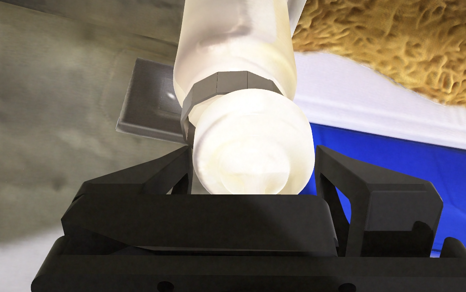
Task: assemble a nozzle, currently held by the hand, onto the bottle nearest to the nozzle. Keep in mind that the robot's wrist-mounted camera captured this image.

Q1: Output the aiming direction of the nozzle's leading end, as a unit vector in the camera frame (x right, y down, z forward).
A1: [0.03, -0.63, 0.77]
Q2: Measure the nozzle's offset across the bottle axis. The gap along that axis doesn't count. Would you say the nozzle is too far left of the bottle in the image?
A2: No
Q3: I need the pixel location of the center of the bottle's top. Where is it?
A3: (234, 131)
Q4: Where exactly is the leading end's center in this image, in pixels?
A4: (253, 140)
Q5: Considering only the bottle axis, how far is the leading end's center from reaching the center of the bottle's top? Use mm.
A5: 6 mm
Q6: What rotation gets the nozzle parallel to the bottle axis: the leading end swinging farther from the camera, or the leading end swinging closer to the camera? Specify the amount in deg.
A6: 11° closer
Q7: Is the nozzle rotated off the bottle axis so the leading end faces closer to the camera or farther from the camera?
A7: Farther
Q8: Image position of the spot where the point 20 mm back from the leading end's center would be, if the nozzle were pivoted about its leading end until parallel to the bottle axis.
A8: (253, 176)
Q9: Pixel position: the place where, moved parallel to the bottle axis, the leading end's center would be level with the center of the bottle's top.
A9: (253, 131)
